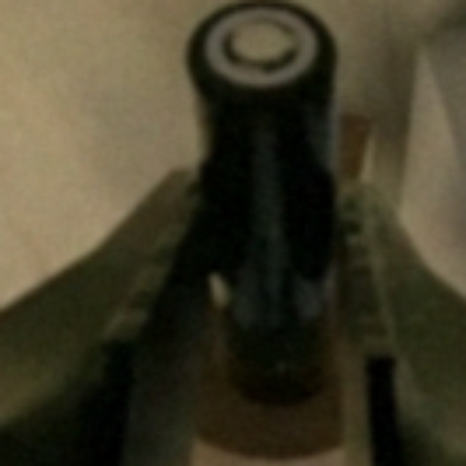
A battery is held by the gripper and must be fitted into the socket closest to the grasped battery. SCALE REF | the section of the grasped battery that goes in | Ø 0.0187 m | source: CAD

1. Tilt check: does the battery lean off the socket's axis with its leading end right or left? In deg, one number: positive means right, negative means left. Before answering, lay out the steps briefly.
Leading end at (275, 329)
50 mm back along its center line: (266, 130)
If it were straight, that would be at (271, 130)
The difference has a component of 5.0 px left
At about 7.78 px/mm, that's 5.0 / 7.78 = 0.6 mm
Its rear end leans asin(0.6 / 50) = 1° that way, so its leading end points right
=> 1
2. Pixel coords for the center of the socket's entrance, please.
(277, 350)
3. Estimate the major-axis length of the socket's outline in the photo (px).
127
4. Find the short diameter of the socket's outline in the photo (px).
108
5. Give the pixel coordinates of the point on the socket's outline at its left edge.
(213, 351)
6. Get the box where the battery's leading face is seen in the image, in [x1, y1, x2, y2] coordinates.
[220, 283, 331, 377]
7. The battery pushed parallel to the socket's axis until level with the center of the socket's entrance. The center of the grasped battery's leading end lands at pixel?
(276, 347)
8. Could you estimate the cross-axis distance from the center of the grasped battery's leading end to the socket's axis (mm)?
0.7
